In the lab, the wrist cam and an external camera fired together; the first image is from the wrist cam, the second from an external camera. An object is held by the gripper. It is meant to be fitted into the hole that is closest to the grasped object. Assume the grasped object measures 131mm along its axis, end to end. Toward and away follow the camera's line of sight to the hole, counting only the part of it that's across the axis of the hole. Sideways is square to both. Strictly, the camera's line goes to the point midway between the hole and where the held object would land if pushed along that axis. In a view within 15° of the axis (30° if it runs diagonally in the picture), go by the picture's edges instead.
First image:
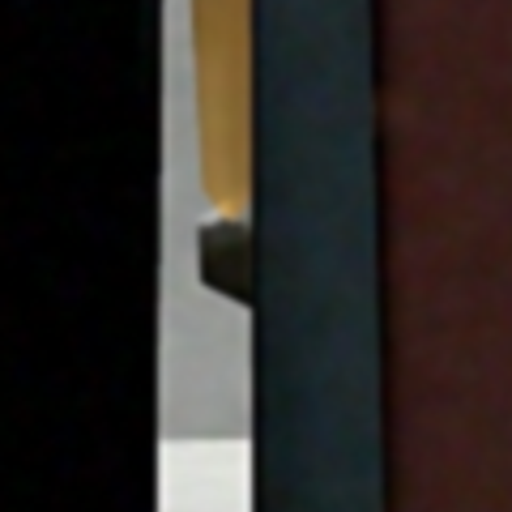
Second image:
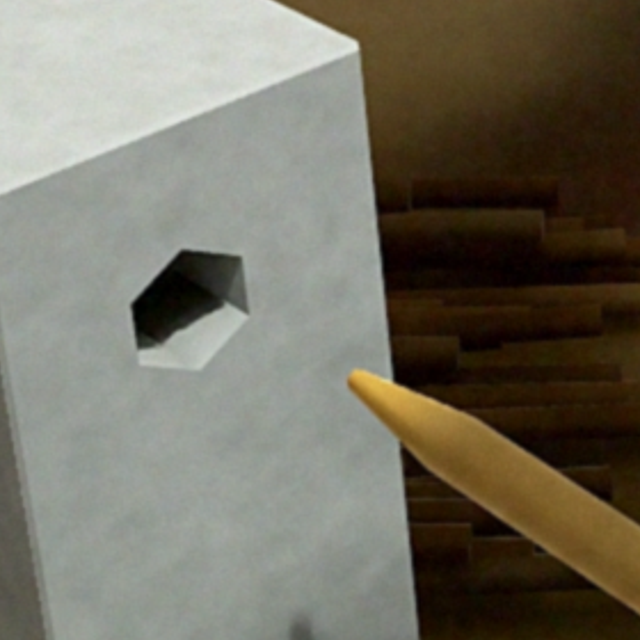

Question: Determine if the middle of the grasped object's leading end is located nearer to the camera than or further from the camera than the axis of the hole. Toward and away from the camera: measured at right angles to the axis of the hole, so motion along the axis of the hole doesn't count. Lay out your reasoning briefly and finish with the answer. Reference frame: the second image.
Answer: Leading end at (355, 379), hole at (190, 310)
Gap along the axis ≈ 14.8 mm
Pushed straight in, it lands at (218, 294)
Its miss has a component of 15.4 px further from the camera
Scale that way ≈ 11.57 px/mm
Offset = 15.4 / 11.57 = 1.3 mm
Answer: further
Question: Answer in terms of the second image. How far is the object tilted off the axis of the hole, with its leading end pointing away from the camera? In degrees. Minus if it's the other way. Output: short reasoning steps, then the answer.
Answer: If it were straight, the object would be seen about 45° from end-on
It's seen about 48° from end-on
Its tail end leans 48 - 45 = 3° further from the camera, so its leading end points nearer to the camera
Answer: -3
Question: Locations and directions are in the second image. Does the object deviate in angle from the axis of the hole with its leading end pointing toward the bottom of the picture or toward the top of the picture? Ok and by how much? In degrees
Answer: 2° up
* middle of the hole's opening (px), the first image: (257, 249)
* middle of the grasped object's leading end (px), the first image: (230, 209)
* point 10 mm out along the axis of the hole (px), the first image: (261, 220)
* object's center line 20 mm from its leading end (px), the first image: (228, 119)
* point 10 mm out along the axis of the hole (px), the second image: (281, 367)
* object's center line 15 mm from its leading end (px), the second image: (514, 485)
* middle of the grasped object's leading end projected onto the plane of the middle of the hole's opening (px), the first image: (227, 252)
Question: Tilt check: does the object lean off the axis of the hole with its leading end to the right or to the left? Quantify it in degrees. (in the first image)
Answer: 1° right
